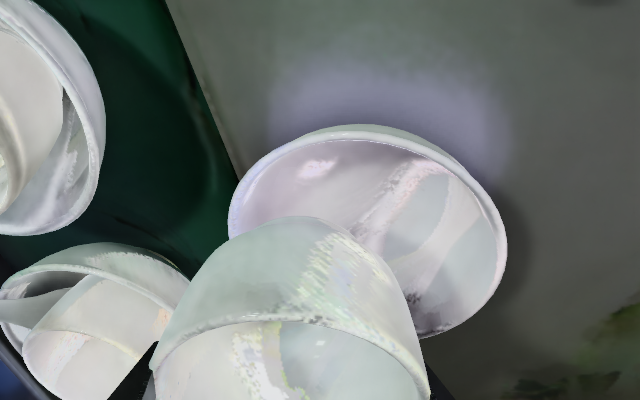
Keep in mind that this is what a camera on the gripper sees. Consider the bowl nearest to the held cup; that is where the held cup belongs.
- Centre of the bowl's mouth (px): [361, 253]
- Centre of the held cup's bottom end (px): [302, 264]
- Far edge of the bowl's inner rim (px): [337, 333]
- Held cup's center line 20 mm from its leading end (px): [297, 313]
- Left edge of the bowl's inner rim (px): [234, 220]
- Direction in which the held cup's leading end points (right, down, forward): [0.05, -0.62, 0.78]
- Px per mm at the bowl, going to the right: 3.2
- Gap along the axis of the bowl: 5.7 mm
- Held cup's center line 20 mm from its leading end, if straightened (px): [287, 312]
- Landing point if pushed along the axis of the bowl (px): [306, 252]
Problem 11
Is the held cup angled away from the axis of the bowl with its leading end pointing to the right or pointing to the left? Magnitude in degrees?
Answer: 8.0° left
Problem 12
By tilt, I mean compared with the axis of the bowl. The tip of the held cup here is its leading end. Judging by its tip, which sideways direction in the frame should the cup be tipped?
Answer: Right
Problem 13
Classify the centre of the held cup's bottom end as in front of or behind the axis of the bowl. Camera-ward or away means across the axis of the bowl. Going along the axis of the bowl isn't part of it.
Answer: Behind
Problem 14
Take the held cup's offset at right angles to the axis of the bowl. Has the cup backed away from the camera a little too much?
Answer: Yes
